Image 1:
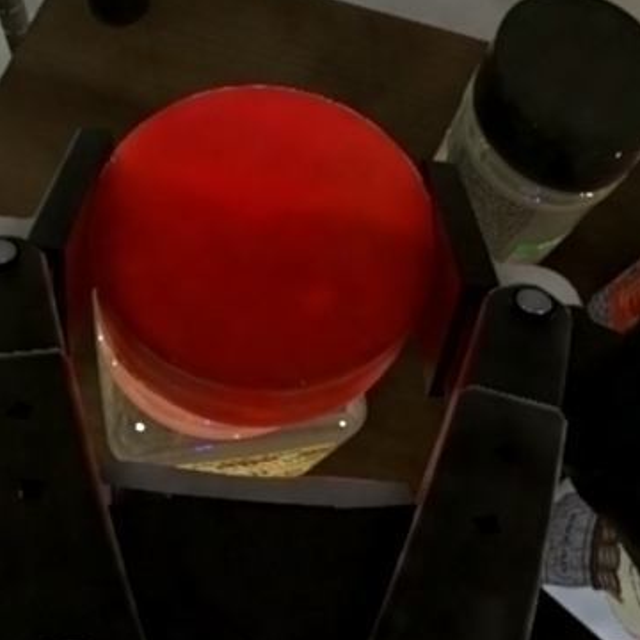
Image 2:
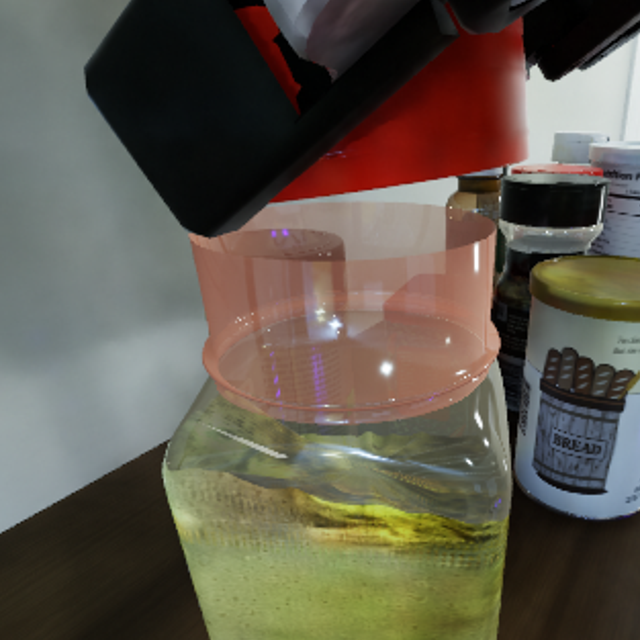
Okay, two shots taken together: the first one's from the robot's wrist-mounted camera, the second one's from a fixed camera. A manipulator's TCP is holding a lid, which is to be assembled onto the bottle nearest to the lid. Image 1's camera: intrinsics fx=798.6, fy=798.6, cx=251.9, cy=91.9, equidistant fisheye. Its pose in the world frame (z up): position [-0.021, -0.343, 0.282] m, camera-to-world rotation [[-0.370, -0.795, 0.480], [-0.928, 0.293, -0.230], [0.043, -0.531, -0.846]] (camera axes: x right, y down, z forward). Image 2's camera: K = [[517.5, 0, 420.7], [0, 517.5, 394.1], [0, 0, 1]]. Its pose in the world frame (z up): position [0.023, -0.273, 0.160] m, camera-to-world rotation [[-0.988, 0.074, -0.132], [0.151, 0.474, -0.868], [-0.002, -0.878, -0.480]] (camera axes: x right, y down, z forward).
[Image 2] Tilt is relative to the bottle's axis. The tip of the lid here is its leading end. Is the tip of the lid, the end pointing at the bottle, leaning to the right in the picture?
Yes
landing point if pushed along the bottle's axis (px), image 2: (367, 321)
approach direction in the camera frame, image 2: [0.00, 0.88, 0.48]
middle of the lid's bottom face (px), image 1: (256, 276)

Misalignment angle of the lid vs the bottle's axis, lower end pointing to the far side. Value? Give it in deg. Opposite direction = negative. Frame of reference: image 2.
-4

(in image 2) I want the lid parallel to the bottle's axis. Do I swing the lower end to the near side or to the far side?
far side
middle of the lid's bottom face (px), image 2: (359, 182)
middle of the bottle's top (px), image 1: (224, 311)
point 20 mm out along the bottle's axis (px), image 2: (346, 215)
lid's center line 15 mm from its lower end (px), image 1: (263, 233)
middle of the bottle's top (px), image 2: (354, 330)

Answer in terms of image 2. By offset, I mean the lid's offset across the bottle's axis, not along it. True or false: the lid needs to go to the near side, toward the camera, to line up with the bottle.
True

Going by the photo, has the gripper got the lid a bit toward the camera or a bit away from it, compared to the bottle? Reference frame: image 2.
A bit away from the camera, 4.7 mm.
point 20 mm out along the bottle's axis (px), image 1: (226, 279)
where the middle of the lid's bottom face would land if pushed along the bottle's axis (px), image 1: (250, 314)
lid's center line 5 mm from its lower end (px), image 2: (354, 148)
